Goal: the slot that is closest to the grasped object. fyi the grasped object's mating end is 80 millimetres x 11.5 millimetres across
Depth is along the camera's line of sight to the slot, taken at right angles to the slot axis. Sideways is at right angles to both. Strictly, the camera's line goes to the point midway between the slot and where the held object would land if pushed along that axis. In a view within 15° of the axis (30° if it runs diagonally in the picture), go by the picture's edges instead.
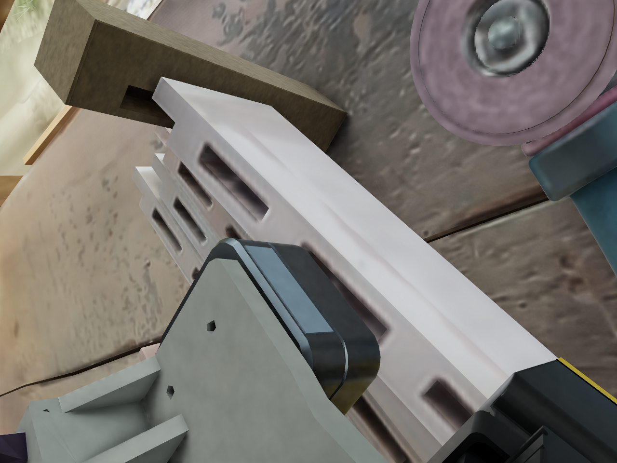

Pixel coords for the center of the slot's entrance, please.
(191, 114)

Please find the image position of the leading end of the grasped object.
(217, 102)

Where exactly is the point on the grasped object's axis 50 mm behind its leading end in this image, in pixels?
(274, 156)

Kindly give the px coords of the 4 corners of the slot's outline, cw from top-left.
(128, 84), (249, 119), (240, 137), (119, 108)

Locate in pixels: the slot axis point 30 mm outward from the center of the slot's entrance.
(220, 142)

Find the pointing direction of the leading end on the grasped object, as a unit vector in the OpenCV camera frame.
[-0.64, -0.63, 0.44]

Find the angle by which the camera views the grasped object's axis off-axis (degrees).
48°

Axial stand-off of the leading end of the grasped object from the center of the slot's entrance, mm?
9.0 mm

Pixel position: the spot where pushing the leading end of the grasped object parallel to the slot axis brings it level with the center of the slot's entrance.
(209, 94)

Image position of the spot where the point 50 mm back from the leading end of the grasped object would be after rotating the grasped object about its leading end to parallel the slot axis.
(271, 150)

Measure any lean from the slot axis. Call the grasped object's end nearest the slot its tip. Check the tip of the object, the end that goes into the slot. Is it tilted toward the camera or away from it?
Toward the camera

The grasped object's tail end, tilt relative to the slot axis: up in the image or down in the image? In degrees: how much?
Down, 1°

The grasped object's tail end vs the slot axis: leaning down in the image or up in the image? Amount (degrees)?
Down, 1°

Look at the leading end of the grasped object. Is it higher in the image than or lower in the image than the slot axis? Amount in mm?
Higher, 14.3 mm

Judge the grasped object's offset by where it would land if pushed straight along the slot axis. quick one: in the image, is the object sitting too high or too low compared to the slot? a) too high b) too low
a

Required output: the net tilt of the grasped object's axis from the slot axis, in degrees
6°
